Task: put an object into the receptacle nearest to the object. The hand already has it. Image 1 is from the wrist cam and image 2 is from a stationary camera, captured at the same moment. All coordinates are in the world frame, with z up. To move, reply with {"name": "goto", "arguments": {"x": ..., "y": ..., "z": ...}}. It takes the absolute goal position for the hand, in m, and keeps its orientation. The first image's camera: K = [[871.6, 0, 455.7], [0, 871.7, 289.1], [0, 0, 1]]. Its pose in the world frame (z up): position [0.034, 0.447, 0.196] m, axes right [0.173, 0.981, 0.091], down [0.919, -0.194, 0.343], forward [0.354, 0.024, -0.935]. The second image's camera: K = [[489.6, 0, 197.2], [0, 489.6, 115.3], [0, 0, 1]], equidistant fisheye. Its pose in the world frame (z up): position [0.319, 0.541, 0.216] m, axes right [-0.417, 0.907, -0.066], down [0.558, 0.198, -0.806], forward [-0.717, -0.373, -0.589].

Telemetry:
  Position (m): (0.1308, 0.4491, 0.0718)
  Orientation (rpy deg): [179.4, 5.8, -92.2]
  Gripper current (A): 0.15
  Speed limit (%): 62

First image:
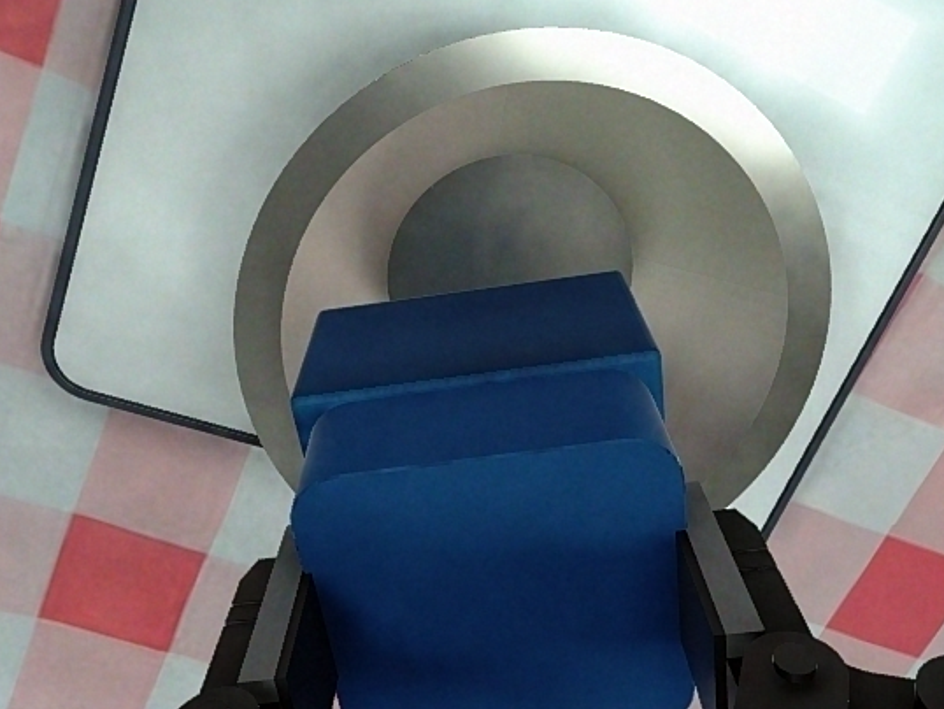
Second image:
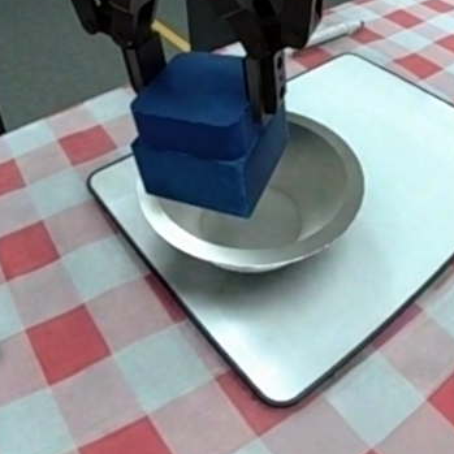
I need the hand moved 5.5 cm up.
{"name": "goto", "arguments": {"x": 0.1308, "y": 0.4491, "z": 0.1268}}
